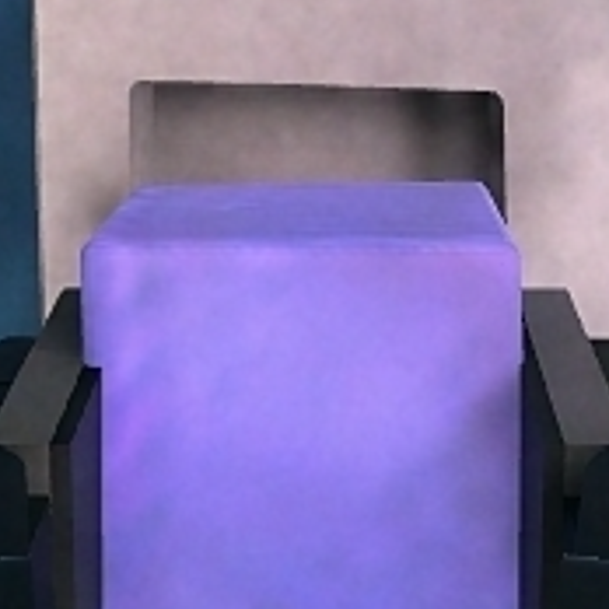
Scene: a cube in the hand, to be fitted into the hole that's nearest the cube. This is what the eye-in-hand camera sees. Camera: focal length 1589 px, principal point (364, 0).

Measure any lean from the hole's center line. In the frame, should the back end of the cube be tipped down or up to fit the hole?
down
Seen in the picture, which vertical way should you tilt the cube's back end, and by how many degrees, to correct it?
Down, 2°
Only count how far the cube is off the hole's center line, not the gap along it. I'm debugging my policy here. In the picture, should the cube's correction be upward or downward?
Upward
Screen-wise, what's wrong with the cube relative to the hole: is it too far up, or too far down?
It's too far down on the screen.
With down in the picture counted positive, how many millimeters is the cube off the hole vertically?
5.6 mm
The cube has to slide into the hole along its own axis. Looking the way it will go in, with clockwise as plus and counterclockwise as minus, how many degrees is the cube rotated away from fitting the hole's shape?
-2°
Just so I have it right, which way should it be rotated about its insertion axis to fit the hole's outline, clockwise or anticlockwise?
Clockwise
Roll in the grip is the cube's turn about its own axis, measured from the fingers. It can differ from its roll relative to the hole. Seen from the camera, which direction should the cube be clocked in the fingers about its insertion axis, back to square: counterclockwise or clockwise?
clockwise
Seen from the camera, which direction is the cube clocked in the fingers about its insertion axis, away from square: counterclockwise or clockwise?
counterclockwise
